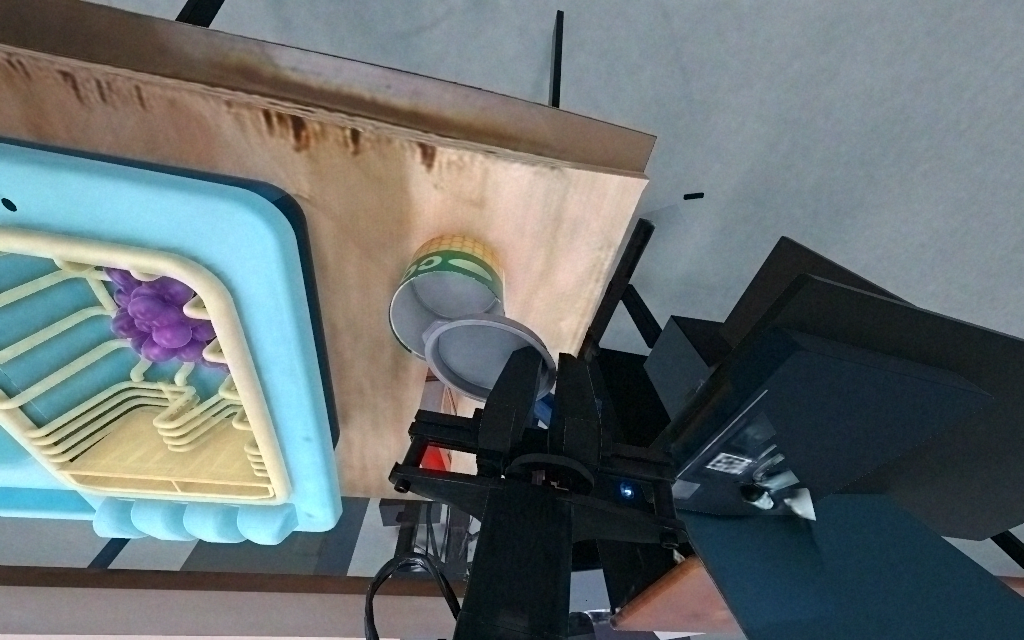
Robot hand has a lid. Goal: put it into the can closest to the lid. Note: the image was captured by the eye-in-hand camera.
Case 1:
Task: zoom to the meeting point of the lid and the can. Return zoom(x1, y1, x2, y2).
zoom(320, 150, 680, 510)
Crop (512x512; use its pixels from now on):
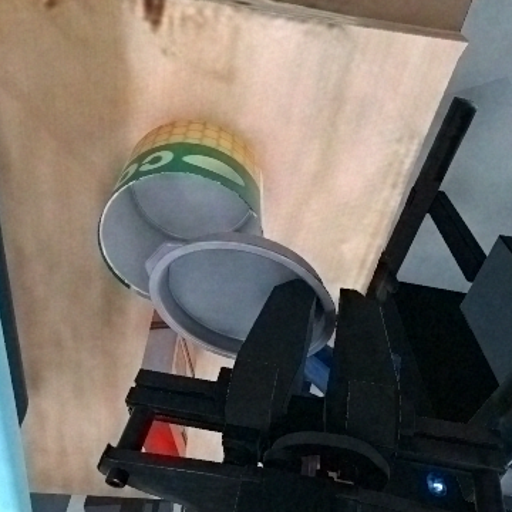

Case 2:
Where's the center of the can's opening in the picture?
(183, 243)

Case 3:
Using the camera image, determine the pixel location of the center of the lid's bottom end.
(246, 291)

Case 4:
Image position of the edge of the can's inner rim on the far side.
(179, 302)

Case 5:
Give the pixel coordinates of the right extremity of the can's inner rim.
(261, 252)

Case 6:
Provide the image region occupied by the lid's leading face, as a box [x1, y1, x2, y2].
[169, 231, 326, 338]

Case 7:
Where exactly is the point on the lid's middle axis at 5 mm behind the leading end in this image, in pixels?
(243, 302)

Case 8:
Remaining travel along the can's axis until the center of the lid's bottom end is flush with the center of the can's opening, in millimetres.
29.1 mm

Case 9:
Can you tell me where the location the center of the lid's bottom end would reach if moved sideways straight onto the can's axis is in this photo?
(173, 292)

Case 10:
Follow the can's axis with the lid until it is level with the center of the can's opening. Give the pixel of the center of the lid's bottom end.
(247, 243)

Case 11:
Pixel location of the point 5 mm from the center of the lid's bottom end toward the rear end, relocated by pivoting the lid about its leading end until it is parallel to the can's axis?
(246, 300)

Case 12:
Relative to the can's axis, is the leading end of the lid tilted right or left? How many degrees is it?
Right, 11°

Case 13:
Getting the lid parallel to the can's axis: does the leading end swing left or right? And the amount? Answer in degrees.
Left, 11°

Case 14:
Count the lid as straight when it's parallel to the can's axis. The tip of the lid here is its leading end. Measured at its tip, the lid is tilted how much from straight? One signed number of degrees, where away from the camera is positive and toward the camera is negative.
-12°
